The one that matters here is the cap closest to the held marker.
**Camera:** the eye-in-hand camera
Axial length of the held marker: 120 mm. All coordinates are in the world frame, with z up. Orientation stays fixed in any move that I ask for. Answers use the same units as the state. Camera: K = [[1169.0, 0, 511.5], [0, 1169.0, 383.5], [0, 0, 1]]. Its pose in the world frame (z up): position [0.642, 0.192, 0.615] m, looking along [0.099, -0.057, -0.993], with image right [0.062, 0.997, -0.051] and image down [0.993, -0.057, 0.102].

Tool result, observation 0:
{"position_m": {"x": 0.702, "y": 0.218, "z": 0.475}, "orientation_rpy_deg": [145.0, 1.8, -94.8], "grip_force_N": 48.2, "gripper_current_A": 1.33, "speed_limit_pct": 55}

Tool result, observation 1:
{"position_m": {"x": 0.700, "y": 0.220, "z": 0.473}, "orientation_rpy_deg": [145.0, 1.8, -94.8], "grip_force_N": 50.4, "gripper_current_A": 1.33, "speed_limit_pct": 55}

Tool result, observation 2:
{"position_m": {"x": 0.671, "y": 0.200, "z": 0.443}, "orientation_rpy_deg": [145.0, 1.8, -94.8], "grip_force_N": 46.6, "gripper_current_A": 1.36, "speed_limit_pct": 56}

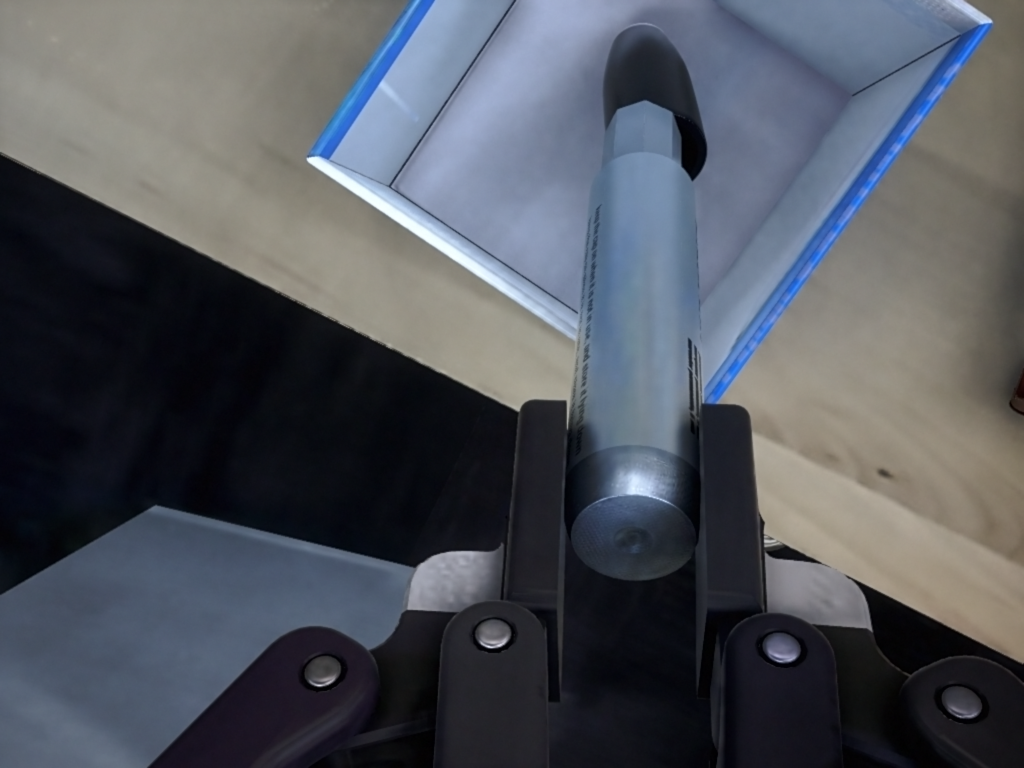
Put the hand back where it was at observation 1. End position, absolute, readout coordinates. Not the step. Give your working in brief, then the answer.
Now at {"x": 0.671, "y": 0.200, "z": 0.443}
Move by {"x": 0.029, "y": 0.020, "z": 0.030}
x: 0.671 + 0.029 = 0.700
y: 0.200 + 0.020 = 0.220
z: 0.443 + 0.030 = 0.473
Final answer: {"x": 0.700, "y": 0.220, "z": 0.473}
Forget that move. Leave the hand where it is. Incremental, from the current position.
{"x": 0.000, "y": 0.000, "z": 0.000}
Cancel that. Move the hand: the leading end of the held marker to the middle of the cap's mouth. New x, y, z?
{"x": 0.675, "y": 0.204, "z": 0.435}
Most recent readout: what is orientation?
[145.0, 1.8, -94.8]
